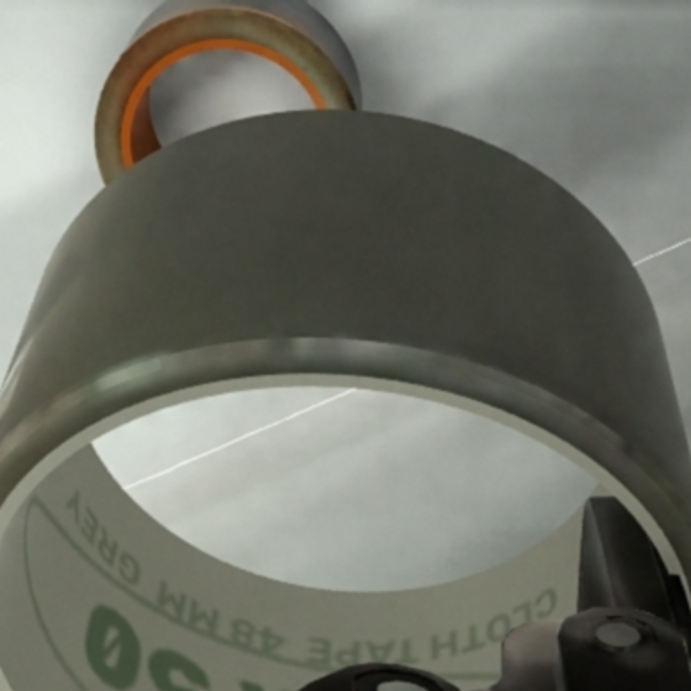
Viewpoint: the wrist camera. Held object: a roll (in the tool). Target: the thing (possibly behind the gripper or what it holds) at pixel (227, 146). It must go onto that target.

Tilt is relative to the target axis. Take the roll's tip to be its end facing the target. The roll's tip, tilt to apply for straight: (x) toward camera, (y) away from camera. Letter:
y
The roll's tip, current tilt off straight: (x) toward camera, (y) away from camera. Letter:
x
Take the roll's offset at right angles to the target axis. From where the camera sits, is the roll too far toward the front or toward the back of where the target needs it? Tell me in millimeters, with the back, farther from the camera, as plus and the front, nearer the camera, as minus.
+7 mm
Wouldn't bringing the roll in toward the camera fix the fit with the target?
Yes
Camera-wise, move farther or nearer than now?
Nearer
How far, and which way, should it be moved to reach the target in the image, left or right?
25 mm left
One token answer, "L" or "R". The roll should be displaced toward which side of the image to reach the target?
L
